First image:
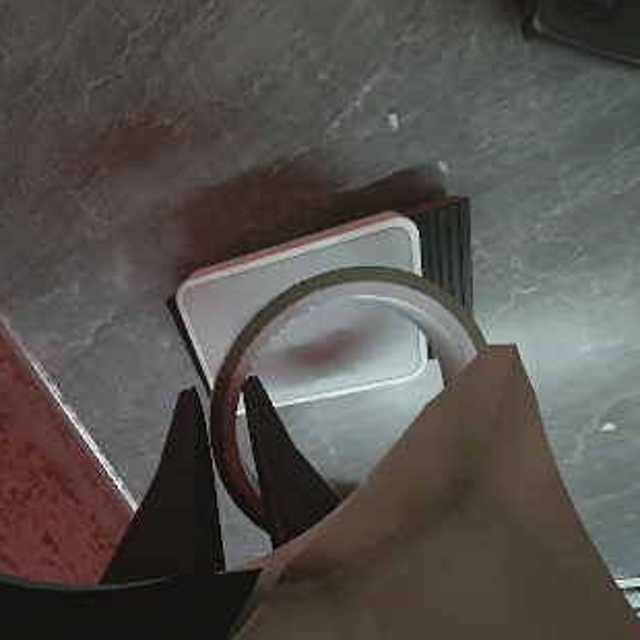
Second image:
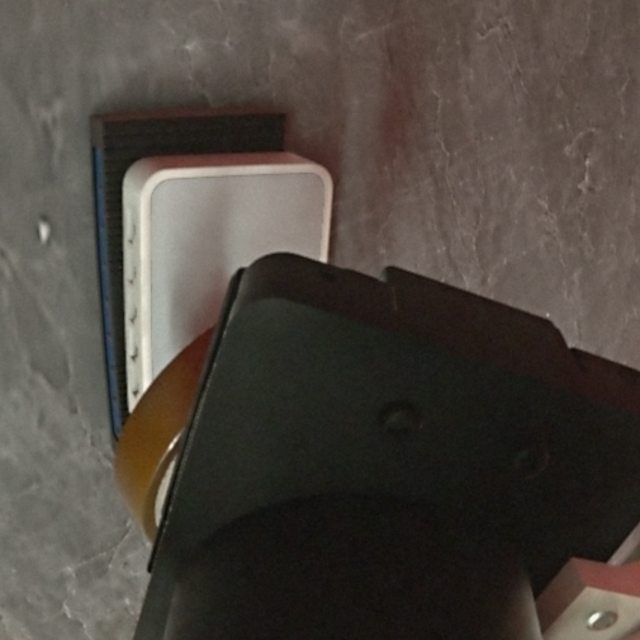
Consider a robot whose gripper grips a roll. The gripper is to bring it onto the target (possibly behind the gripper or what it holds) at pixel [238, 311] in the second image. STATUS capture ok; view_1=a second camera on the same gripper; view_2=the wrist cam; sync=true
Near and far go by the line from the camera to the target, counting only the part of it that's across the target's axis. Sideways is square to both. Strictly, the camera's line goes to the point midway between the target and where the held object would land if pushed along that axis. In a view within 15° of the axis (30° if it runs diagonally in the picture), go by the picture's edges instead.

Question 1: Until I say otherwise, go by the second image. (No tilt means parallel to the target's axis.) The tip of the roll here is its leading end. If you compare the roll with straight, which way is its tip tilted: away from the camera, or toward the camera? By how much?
Toward the camera, 22 degrees
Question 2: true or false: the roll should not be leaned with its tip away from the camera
false
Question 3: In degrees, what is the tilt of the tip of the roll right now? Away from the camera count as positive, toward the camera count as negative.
-22°
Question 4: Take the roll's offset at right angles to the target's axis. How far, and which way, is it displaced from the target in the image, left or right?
19.0 mm left
